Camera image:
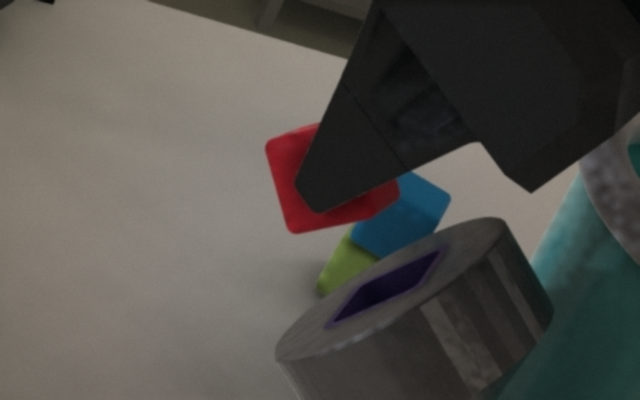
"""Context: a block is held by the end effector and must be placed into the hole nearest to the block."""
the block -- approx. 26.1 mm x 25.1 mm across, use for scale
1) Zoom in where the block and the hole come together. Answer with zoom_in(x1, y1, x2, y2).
zoom_in(250, 100, 510, 360)
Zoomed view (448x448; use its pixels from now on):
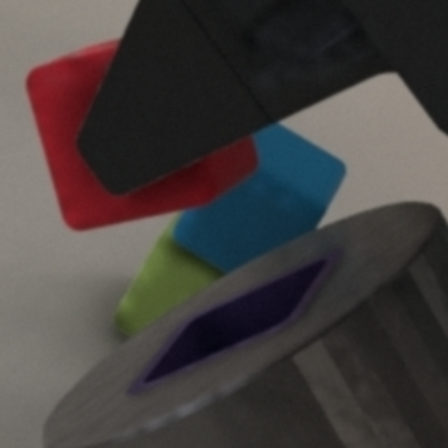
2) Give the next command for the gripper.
Tilt the block's tail end 15° left, pivoting on its leading end. Then push it straight in.
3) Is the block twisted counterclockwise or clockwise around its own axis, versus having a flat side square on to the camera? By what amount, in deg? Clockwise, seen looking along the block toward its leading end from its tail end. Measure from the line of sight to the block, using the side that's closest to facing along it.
Clockwise, 24°
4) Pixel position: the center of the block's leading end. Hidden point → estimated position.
x=166, y=204
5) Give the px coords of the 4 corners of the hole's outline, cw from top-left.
x=192, y=318, x=331, y=255, x=285, y=322, x=138, y=387
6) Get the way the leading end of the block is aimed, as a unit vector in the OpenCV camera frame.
[0.27, 0.96, 0.11]
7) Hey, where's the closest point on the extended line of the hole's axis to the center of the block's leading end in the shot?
x=167, y=204
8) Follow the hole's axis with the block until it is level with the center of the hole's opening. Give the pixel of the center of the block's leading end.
x=235, y=320
